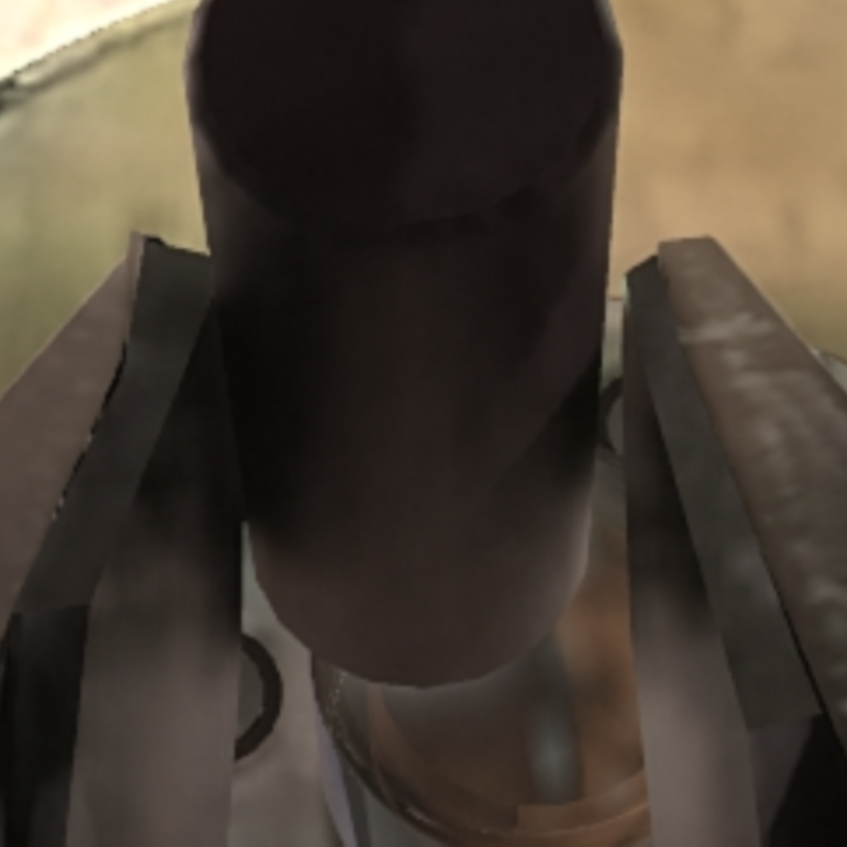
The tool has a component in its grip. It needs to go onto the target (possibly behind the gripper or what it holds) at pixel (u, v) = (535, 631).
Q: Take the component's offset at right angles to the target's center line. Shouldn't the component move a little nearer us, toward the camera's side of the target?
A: Yes
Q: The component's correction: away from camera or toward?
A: Toward the camera.
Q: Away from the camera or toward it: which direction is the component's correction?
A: Toward the camera.
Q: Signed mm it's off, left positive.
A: 6.2 mm
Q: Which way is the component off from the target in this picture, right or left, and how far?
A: Left, 6.2 mm
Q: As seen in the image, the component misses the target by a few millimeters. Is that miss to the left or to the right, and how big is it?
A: To the left, 6.2 mm
